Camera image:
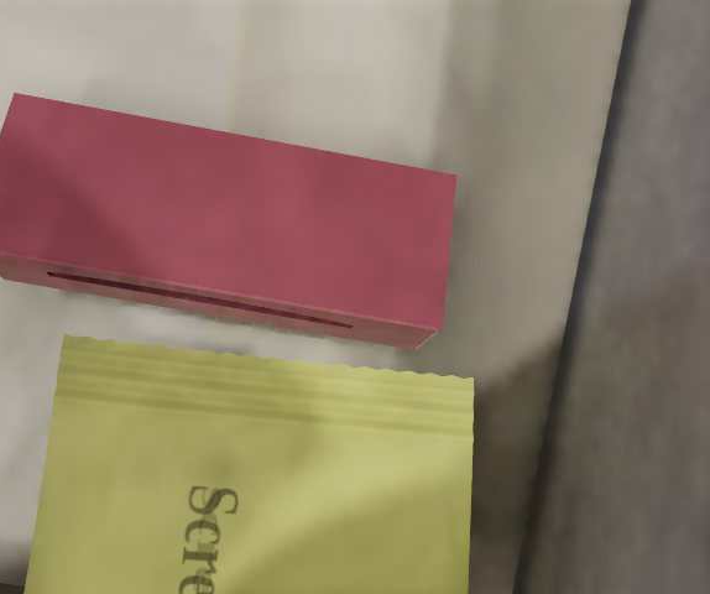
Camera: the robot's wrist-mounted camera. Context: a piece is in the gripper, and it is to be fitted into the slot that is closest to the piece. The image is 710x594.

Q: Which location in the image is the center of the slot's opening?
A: (201,299)
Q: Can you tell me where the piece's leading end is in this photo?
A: (273,355)
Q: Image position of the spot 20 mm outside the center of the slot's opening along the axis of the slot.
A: (179,398)
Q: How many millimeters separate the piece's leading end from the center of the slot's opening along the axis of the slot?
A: 15.6 mm
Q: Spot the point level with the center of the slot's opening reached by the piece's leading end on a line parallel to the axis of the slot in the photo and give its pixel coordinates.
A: (291,252)
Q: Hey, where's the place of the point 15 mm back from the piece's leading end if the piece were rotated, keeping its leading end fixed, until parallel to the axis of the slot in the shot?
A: (254,465)
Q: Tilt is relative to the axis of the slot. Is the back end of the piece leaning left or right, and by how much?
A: Right, 4°
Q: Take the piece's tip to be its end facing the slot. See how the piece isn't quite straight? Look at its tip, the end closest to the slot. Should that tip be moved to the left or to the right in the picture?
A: Right
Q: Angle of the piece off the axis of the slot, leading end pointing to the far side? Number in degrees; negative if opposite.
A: -9
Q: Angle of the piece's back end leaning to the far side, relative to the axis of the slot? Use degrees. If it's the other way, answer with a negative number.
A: 9
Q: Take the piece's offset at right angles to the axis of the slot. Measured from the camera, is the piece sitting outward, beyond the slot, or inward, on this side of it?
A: Inward
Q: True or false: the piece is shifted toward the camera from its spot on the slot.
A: True
